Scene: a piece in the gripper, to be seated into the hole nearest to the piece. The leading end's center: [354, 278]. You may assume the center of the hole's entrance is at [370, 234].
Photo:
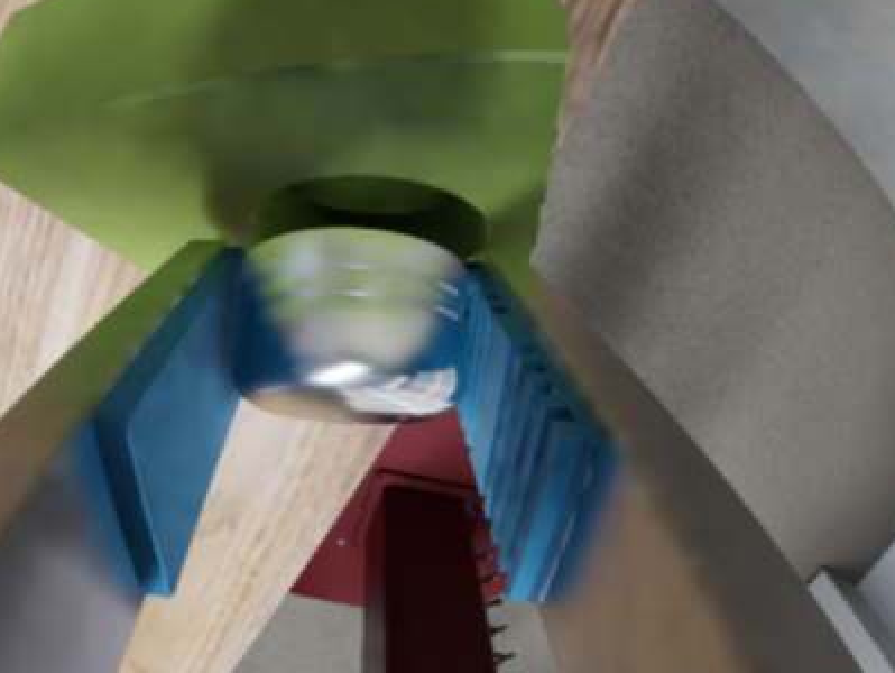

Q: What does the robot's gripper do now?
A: Swing the piece's tail end 3° away from the camera, pivoting on its leading end. Shift the piece 2.0 mm right and 3.4 mm away from the camera. Then slide it straight in.
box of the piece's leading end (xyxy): [242, 227, 467, 313]
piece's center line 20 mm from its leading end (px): [347, 412]
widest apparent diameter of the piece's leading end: 226 px
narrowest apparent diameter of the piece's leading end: 85 px
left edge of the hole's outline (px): [253, 227]
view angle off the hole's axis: 67°
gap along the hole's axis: 8.9 mm
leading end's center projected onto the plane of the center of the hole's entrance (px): [358, 224]
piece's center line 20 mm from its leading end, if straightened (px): [345, 413]
